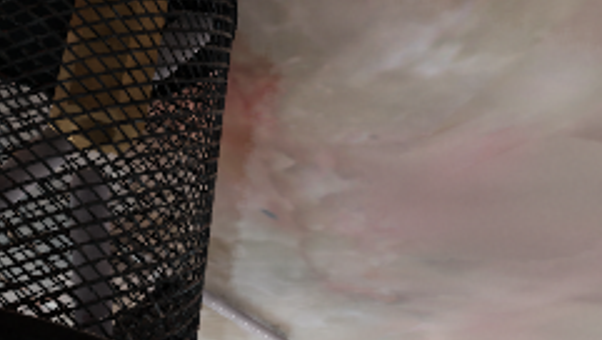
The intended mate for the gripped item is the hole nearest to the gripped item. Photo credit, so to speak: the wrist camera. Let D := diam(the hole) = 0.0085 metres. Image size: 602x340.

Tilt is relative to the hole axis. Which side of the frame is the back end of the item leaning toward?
Right
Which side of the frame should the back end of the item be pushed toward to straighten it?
Left
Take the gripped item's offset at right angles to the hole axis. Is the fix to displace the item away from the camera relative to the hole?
Yes
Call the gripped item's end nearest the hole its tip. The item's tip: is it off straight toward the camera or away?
Toward, by 14°.
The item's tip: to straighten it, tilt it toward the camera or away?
Away, by 14°.
